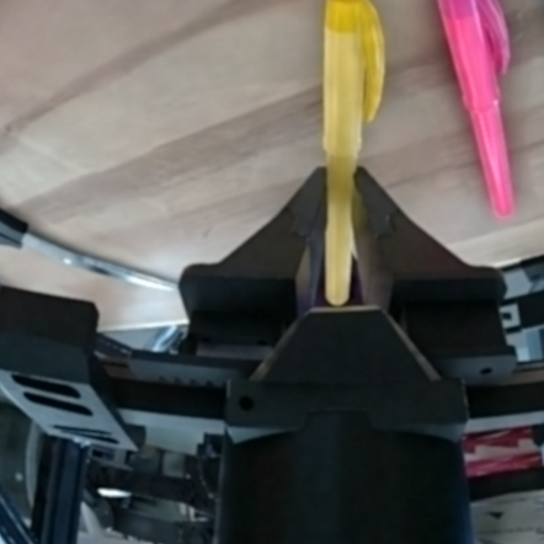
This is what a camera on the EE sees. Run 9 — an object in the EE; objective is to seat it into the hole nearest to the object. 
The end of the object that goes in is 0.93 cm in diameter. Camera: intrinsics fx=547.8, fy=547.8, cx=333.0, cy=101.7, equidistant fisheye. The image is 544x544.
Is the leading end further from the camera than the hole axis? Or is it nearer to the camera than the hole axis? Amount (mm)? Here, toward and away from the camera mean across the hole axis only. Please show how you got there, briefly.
Leading end at (337, 297), hole at (343, 286)
Gap along the axis ≈ 1.4 mm
Pushed straight in, it lands at (337, 298)
Its miss has a component of 13.0 px nearer to the camera
Scale that way ≈ 2.09 px/mm
Offset = 13.0 / 2.09 = 6.2 mm
Answer: 6.2 mm nearer
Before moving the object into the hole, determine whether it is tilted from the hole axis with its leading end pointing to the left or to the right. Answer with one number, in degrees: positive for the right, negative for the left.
3
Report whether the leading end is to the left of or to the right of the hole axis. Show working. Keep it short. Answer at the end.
Leading end at (337, 297), hole at (343, 286)
Gap along the axis ≈ 1.4 mm
Pushed straight in, it lands at (337, 298)
Its miss has a component of 5.0 px to the left
Scale that way ≈ 2.31 px/mm
Offset = 5.0 / 2.31 = 2.2 mm
Answer: Left
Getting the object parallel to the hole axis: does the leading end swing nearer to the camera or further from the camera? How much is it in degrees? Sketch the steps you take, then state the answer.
If it were straight, the object would be seen about 22° from end-on
It's seen about 37° from end-on
Its back end leans 37 - 22 = 15° further from the camera, so its leading end points nearer to the camera
Answer: 15° further
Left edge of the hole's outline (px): (327, 284)
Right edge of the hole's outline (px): (359, 288)
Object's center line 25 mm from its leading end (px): (338, 260)
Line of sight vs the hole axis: 23°
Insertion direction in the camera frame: [-0.03, 0.67, 0.74]
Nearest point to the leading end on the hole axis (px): (343, 285)
